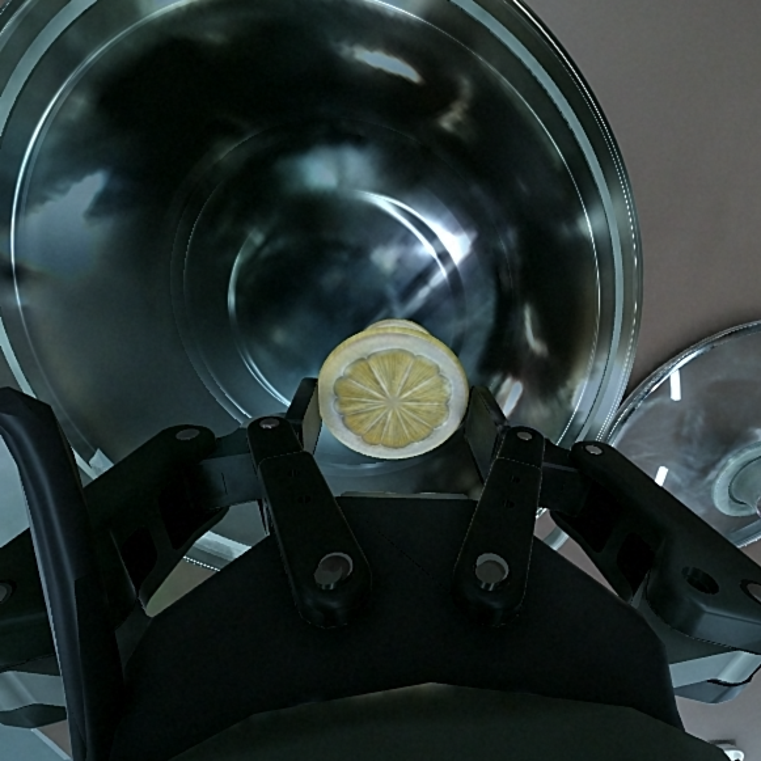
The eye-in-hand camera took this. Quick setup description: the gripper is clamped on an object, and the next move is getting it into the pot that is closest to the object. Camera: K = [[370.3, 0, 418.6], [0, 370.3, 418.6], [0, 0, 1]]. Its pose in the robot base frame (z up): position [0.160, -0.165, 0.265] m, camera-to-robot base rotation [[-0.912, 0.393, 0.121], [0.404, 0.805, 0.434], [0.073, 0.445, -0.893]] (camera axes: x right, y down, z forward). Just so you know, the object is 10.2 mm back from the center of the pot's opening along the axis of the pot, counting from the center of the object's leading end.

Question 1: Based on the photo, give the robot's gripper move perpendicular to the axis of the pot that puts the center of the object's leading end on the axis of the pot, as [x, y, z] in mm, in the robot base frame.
[18.2, -20.2, 0.0]
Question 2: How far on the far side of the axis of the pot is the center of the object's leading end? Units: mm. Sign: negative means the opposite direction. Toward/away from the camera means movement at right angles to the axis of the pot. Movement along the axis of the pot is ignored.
5.0
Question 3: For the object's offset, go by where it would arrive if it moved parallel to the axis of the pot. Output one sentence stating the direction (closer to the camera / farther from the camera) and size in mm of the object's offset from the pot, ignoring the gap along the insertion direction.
The object is 5.0 mm farther from the camera.
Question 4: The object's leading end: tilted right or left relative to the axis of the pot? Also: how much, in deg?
2° left
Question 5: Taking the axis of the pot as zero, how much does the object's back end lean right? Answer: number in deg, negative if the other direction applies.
2
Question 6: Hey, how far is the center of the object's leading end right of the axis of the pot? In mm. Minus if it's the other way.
26.7
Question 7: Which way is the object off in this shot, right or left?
It's off to the right.
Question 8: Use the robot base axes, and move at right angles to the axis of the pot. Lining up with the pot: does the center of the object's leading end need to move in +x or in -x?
+x
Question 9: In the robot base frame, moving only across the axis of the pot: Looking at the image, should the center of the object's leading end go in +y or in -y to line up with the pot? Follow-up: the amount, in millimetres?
20.2 mm -y
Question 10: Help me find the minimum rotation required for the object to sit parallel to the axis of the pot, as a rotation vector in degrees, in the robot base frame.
[8, -4, 0]
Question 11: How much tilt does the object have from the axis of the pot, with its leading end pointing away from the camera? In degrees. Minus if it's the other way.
-9
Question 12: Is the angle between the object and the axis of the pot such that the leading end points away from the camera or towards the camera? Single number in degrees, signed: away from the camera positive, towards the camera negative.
-9
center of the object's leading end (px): [393, 396]
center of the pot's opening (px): [332, 364]
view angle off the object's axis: 32°
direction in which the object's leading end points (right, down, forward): [-0.06, -0.58, 0.81]
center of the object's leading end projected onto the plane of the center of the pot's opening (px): [393, 387]
